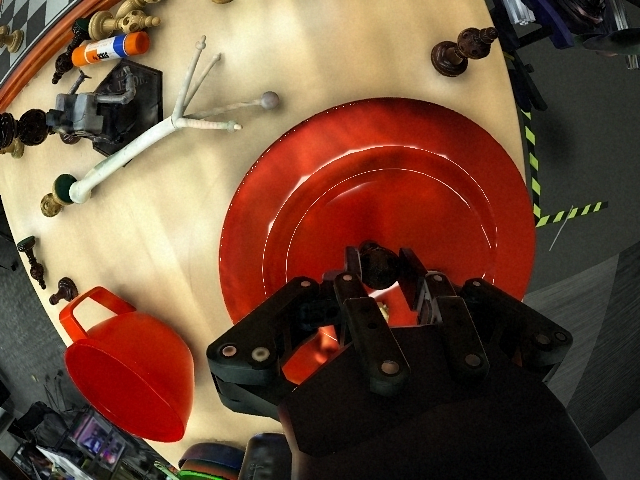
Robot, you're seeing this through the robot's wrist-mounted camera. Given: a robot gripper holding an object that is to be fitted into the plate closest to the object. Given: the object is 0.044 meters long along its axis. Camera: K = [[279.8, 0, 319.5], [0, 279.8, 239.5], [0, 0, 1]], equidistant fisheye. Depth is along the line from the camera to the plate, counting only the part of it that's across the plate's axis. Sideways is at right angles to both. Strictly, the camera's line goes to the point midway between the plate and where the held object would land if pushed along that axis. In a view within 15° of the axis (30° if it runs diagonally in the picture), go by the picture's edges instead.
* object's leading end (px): x=369, y=250
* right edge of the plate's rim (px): x=519, y=215
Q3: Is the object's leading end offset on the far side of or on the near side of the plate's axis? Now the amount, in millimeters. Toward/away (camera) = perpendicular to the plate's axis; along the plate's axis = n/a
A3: near side, 29.4 mm
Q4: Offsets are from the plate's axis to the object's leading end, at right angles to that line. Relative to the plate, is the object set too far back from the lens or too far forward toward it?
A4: Too far forward toward the lens, 29.4 mm.
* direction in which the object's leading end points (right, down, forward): [-0.01, -0.28, 0.96]
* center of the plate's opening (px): x=395, y=279
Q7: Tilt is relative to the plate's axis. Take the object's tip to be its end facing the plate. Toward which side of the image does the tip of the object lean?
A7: Left
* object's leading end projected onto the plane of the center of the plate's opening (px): x=369, y=250
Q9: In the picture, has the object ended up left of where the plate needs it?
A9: Yes
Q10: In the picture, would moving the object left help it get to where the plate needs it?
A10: No
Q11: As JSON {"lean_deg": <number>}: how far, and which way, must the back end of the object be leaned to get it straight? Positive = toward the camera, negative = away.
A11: {"lean_deg": -2}
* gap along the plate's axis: 0.6 mm
